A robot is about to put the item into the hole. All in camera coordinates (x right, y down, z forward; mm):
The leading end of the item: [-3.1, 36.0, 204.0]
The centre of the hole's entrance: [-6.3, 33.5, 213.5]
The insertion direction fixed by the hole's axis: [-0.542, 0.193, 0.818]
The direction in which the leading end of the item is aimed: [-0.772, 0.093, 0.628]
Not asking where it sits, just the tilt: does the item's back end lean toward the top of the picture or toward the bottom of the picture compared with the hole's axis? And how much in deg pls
5 deg down
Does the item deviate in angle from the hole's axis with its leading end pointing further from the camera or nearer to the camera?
nearer
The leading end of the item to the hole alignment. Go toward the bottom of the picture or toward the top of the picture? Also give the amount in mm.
4.4 mm up
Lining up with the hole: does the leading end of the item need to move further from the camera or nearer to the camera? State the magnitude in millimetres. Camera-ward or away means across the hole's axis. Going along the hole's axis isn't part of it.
2.5 mm further
